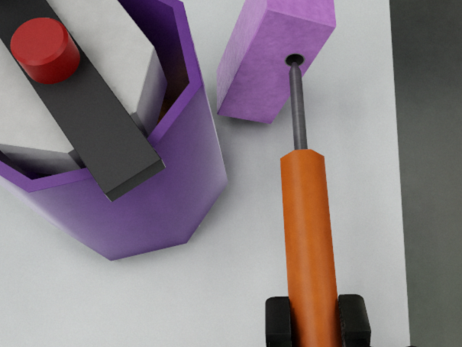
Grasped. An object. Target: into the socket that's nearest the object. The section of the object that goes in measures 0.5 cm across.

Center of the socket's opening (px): (294, 60)
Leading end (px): (294, 62)
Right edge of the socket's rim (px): (303, 59)
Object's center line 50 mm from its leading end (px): (302, 171)

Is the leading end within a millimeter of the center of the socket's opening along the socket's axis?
No
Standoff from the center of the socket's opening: 4 mm
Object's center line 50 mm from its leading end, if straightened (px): (302, 175)
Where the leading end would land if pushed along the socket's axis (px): (293, 55)

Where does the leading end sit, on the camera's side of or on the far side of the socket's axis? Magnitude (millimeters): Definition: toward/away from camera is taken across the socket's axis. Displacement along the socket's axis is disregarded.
Camera's side, 3 mm

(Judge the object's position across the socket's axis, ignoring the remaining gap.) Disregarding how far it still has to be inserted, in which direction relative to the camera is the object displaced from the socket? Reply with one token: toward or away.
toward

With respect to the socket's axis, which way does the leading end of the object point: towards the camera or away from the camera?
Away

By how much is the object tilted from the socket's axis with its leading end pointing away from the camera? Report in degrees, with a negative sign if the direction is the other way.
3

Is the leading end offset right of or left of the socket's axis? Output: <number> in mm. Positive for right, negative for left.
0
